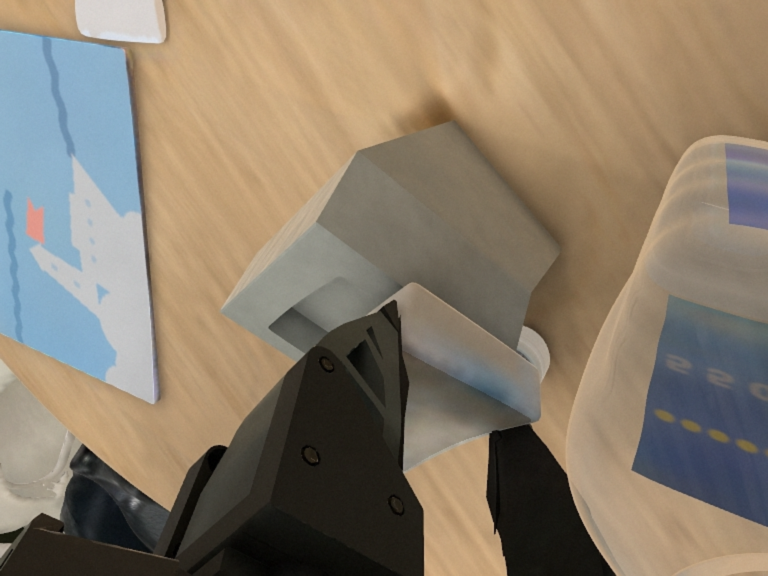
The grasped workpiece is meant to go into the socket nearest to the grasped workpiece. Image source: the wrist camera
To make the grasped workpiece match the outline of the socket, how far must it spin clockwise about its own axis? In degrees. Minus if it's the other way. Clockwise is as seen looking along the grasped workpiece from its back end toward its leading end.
0
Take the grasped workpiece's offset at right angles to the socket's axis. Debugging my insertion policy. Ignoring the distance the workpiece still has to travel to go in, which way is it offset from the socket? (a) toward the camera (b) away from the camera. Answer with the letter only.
a
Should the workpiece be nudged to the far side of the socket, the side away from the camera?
Yes
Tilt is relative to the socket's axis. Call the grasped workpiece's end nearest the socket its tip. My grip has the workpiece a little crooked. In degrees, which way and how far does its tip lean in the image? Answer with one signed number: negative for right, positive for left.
5°
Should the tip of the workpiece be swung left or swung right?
It should be swung right.
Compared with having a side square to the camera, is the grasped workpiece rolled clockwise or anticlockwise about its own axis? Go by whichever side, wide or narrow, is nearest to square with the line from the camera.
clockwise
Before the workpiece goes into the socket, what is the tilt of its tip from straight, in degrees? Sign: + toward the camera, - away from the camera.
-11°
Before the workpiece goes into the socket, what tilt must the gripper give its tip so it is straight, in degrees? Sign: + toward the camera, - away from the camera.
+11°
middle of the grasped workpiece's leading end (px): (413, 366)
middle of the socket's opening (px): (354, 341)
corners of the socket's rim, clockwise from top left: (264, 326), (340, 271), (459, 358), (364, 392)
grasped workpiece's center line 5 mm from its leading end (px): (411, 378)
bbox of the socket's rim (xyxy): [264, 271, 459, 392]
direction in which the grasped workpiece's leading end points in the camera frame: [0.21, -0.67, 0.71]
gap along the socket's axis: 15.4 mm
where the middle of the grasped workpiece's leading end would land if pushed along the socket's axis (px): (427, 328)
